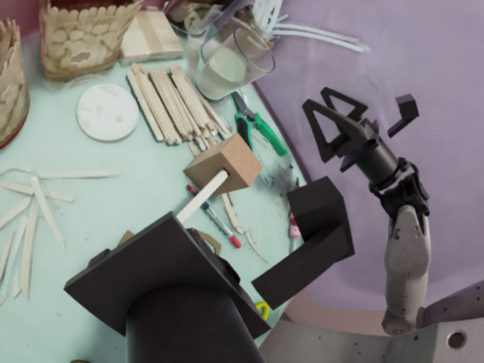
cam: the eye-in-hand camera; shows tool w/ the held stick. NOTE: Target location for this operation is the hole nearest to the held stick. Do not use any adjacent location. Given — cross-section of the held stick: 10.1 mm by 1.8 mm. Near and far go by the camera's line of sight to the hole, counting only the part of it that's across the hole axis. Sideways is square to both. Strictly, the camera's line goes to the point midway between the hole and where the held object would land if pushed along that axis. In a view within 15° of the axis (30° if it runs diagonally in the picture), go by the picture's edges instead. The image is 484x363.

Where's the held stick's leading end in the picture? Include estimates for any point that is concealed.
[226, 172]

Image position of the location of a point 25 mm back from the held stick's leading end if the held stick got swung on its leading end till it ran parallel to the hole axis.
[214, 187]

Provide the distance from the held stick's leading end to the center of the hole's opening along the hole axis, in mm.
1

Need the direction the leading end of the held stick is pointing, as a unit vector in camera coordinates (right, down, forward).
[0.52, -0.60, 0.61]

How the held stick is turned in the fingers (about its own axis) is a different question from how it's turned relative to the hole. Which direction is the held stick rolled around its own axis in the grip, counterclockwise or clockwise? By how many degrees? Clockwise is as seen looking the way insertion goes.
Unclear from this view: somewhere between 12.0° clockwise and 31.0° counterclockwise. A closer look or another angle would help.

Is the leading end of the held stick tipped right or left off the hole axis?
right

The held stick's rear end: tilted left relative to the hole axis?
yes

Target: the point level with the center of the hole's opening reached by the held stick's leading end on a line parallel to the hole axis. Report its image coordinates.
[226, 171]

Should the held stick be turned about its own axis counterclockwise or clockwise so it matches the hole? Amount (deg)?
Unclear from this view: probably between 42.0° clockwise and 1.0° counterclockwise. A closer look or another angle would help.

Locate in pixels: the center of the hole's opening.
[226, 171]
